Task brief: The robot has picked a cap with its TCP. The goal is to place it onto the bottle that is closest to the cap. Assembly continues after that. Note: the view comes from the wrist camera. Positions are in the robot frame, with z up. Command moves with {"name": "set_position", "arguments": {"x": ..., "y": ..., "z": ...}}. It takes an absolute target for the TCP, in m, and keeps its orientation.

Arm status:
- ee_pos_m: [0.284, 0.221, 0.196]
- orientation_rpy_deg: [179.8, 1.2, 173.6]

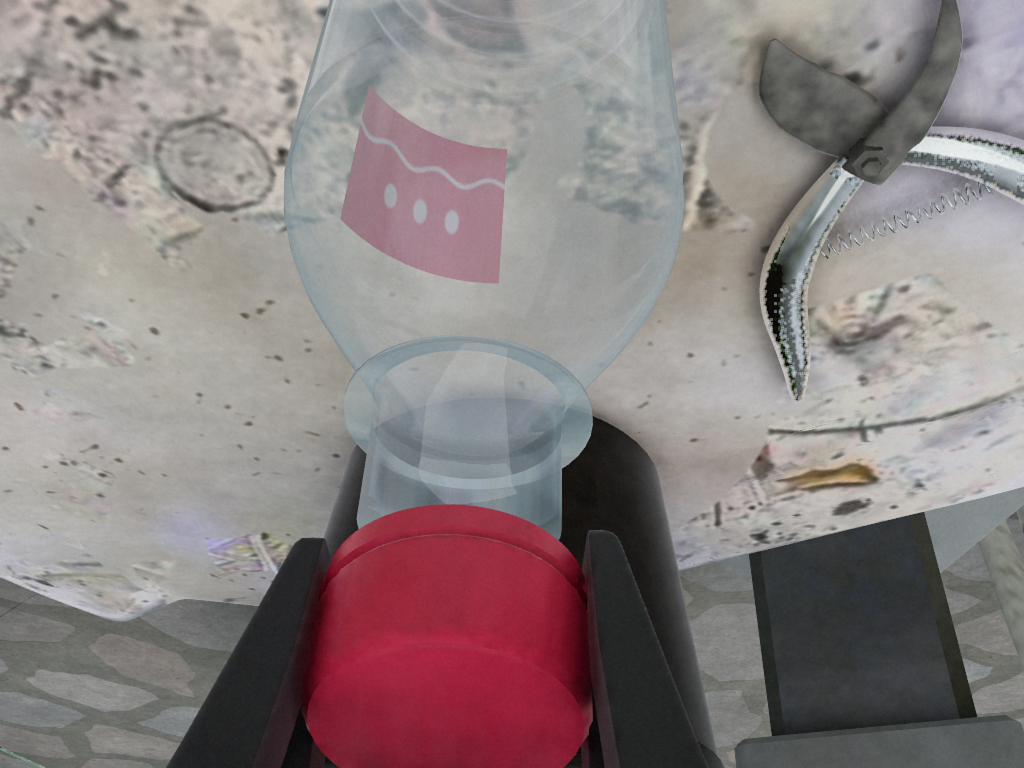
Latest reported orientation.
[179.8, 1.2, 173.6]

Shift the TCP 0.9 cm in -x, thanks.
{"name": "set_position", "arguments": {"x": 0.275, "y": 0.221, "z": 0.196}}

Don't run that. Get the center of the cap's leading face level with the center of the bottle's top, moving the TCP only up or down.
{"name": "set_position", "arguments": {"x": 0.284, "y": 0.221, "z": 0.189}}
